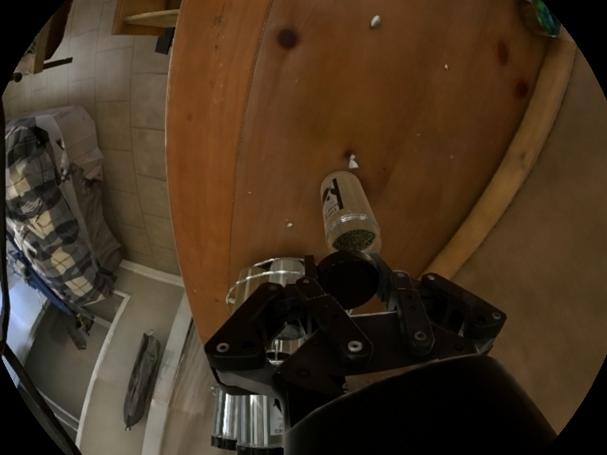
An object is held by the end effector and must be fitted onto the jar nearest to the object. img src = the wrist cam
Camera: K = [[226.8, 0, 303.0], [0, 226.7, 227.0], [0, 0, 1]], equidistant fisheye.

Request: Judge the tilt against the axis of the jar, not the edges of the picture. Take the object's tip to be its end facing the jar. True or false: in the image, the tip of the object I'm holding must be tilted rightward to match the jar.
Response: True
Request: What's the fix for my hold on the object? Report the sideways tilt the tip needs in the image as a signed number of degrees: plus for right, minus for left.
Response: 6°
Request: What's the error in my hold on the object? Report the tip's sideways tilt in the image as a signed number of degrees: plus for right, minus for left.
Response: -6°
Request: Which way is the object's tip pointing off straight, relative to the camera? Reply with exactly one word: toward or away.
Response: away
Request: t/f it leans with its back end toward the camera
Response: true
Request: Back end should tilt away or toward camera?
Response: away
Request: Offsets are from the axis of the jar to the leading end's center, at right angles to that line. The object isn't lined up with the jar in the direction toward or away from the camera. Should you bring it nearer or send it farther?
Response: Nearer
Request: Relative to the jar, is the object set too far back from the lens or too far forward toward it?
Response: Too far back from the lens, 6.3 mm.
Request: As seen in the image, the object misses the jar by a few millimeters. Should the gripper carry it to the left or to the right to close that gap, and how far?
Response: To the right, 11.8 mm
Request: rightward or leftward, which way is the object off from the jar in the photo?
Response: leftward
